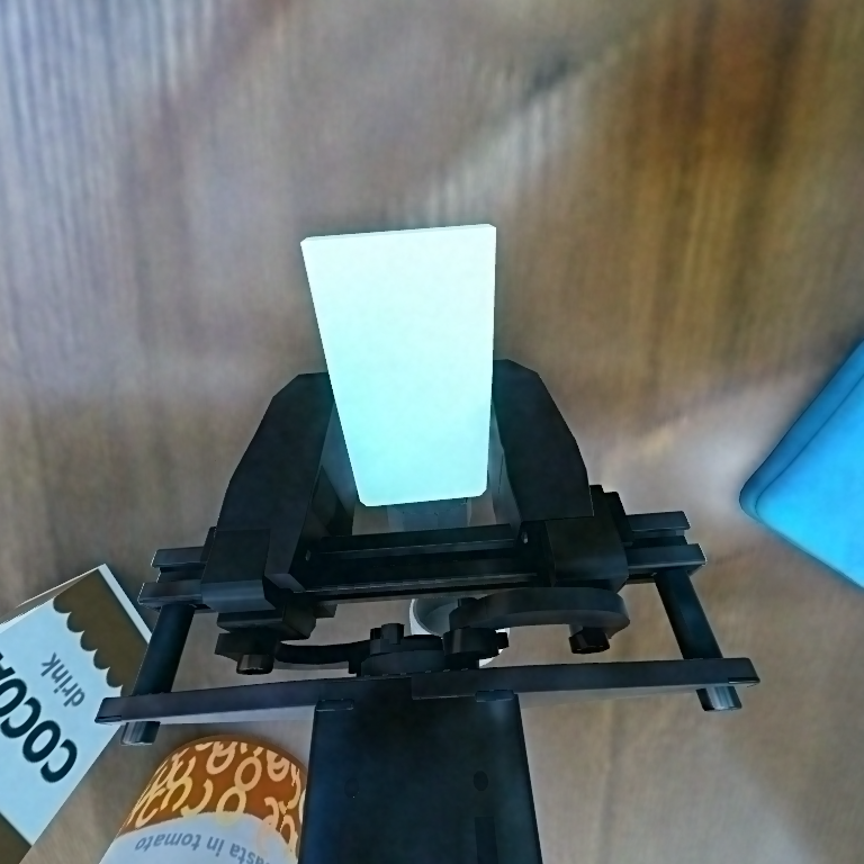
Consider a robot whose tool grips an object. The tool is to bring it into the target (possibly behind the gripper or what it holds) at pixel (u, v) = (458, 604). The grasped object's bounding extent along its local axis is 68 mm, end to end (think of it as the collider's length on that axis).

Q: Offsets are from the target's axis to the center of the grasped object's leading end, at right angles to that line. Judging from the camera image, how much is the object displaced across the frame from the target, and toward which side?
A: 6 mm toward the left

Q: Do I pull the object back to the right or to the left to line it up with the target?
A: right

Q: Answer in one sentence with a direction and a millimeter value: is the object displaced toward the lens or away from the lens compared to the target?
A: It is displaced 3 mm away from the lens.

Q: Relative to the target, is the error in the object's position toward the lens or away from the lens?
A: Away from the lens

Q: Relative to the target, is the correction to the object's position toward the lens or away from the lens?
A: Toward the lens
